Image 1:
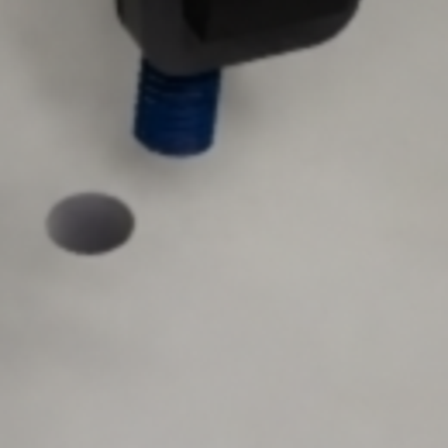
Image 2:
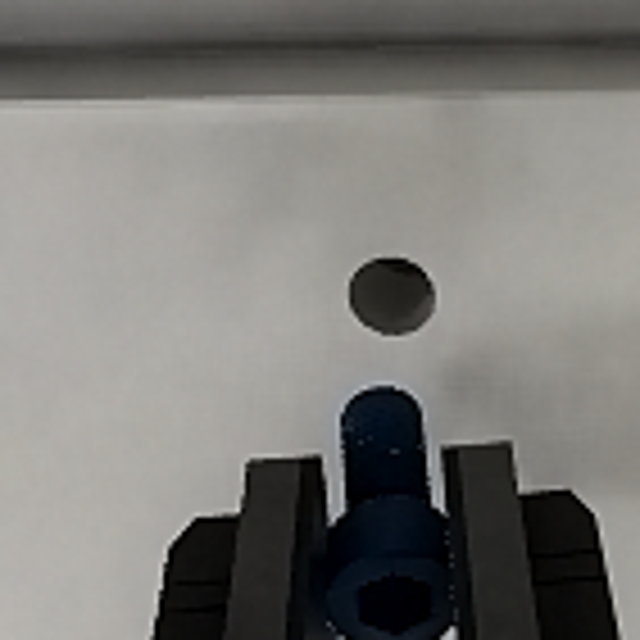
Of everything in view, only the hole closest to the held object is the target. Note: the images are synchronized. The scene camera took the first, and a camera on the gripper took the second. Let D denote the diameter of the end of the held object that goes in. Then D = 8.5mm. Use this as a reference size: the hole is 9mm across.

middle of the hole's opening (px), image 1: (89, 222)
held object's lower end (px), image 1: (172, 137)
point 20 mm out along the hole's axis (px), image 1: (88, 73)
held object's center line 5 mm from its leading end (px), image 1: (176, 94)
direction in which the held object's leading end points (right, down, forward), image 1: [-0.09, 0.88, 0.47]
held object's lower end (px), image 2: (381, 415)
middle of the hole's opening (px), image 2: (391, 297)
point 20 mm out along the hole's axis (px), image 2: (366, 392)
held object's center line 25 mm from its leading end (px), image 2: (392, 578)
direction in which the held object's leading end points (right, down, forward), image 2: [-0.12, -0.55, 0.83]
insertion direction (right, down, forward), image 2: [0.04, -0.45, 0.89]
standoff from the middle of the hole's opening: 10 mm
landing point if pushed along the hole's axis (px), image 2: (392, 370)
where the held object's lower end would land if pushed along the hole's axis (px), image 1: (171, 205)
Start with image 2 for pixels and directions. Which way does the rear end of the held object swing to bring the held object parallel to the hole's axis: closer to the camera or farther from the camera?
closer
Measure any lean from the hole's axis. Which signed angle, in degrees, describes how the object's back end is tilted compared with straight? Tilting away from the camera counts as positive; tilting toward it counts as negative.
+4°
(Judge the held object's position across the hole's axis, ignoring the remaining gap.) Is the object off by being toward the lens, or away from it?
Away from the lens, 9 mm.
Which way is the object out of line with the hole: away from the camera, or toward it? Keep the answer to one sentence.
It is out of line away from the camera.
